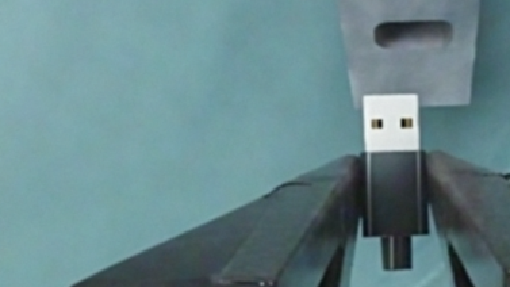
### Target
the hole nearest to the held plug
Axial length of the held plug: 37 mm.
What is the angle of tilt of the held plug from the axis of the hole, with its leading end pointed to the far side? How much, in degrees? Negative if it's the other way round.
-19
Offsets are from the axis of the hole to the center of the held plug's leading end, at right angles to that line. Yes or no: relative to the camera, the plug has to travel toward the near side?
Yes
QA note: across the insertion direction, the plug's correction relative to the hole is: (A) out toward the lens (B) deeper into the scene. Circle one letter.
A
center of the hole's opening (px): (413, 35)
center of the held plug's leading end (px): (390, 97)
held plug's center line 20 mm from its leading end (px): (394, 190)
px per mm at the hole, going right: 4.6
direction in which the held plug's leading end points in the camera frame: [-0.04, -1.00, 0.07]
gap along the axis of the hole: 13.9 mm
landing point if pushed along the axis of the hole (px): (388, 43)
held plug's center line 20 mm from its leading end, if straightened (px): (394, 182)
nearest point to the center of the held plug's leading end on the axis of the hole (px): (416, 89)
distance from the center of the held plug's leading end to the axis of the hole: 6.2 mm
